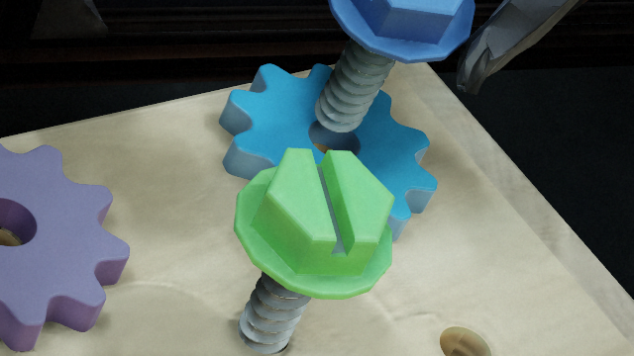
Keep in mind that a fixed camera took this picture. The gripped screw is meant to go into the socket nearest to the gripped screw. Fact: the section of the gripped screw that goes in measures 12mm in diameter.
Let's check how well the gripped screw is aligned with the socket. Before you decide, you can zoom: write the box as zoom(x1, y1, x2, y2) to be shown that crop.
zoom(270, 0, 490, 220)
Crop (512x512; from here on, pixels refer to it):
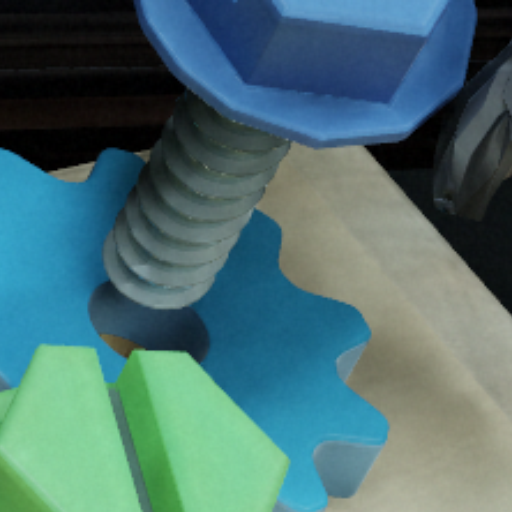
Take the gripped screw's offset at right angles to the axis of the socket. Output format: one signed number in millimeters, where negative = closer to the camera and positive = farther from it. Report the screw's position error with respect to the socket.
2.8
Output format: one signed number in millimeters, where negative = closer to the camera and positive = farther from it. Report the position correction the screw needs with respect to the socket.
-2.8
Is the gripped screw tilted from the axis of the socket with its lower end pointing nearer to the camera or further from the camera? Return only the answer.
Further
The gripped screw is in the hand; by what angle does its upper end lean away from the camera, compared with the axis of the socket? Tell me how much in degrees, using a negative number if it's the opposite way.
-14
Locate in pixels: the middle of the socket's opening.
(149, 323)
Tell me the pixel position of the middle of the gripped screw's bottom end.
(148, 270)
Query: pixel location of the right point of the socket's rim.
(207, 354)
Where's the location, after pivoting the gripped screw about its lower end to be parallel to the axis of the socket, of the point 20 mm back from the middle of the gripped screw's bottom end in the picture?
(221, 128)
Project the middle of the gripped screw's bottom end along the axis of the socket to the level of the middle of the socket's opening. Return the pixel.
(134, 297)
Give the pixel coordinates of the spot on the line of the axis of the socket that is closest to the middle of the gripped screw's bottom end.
(163, 297)
